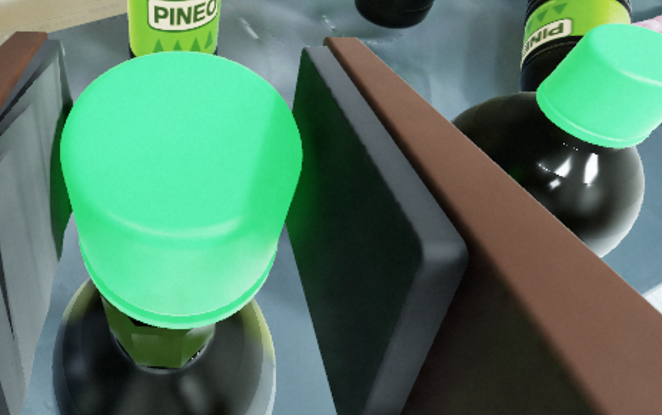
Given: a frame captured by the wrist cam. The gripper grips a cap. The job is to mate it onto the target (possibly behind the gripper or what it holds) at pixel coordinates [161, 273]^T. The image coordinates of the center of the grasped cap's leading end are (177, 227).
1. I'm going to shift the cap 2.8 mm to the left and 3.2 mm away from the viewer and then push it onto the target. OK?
Yes. It's already straight, so go ahead.
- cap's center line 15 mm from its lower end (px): (179, 175)
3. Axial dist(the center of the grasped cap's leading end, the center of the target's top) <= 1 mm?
no
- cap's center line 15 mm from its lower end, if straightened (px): (179, 172)
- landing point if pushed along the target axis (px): (175, 289)
